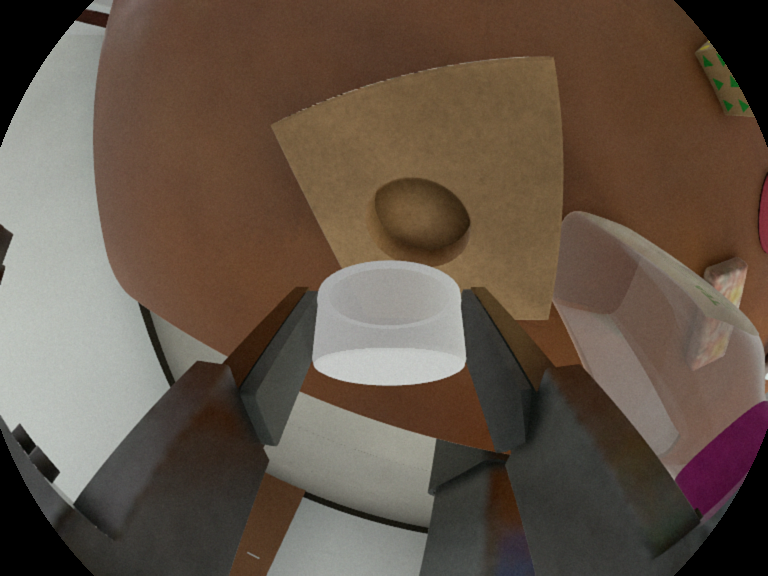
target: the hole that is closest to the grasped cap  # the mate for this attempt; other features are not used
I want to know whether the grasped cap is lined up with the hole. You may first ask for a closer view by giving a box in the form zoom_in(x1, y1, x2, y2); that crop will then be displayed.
zoom_in(210, 60, 540, 390)
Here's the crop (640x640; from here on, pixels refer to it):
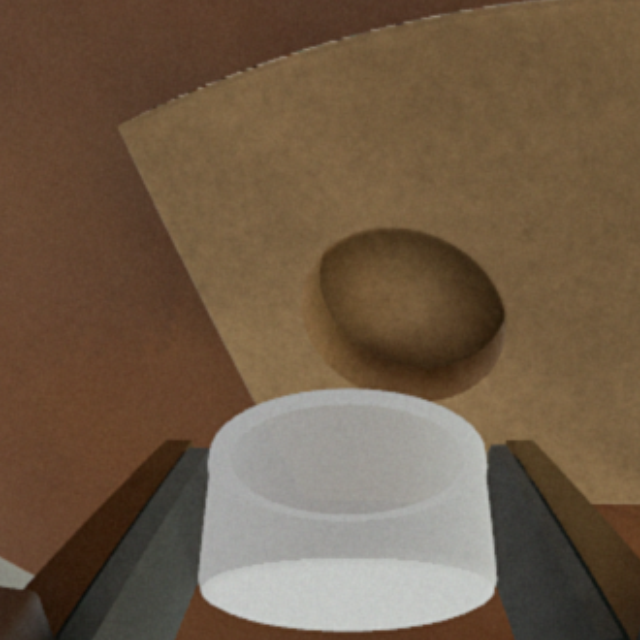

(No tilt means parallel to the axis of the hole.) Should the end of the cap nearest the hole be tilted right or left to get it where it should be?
right

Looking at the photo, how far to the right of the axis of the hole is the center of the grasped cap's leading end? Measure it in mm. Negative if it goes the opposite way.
0

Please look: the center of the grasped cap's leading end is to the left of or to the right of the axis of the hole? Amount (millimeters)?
0 mm

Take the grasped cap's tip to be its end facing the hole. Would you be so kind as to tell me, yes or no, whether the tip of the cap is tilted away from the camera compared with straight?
No

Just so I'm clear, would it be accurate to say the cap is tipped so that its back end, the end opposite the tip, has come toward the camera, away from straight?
No
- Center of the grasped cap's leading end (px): [347, 469]
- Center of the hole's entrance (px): [400, 323]
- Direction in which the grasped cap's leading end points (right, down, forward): [0.01, -0.86, 0.50]
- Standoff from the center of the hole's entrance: 38 mm
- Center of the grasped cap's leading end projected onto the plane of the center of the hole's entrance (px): [399, 323]
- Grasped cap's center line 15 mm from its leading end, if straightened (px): [316, 554]
